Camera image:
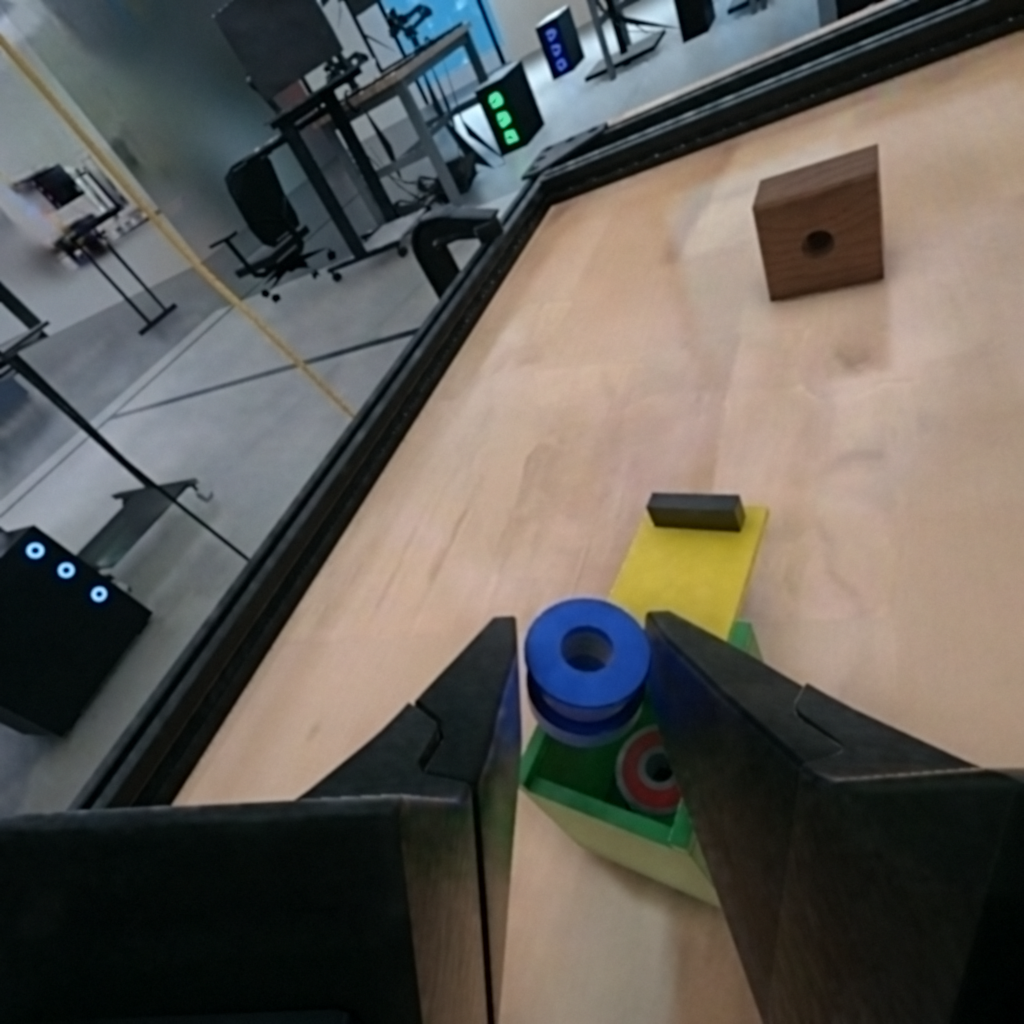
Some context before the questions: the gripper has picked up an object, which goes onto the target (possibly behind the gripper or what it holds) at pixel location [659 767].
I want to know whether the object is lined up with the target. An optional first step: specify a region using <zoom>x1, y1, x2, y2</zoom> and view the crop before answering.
<zoom>490, 600, 760, 870</zoom>
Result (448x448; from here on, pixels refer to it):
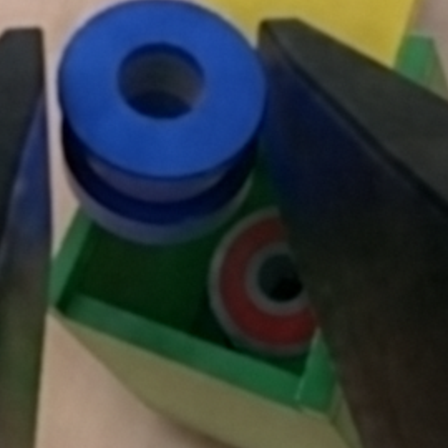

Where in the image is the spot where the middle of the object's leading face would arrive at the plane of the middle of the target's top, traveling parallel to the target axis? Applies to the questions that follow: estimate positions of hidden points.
(248, 281)

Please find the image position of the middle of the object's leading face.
(156, 151)

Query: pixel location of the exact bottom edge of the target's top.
(296, 358)

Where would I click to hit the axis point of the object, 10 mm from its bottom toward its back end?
(159, 101)

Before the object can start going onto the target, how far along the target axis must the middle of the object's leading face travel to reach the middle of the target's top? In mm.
32.2 mm

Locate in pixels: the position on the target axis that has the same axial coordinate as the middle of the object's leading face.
(193, 145)

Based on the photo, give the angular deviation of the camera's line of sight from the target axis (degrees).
27.4

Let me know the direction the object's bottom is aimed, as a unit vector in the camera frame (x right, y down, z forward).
[0.05, 0.69, 0.72]

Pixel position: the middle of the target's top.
(281, 277)

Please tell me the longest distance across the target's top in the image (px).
156

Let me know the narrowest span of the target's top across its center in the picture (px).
153
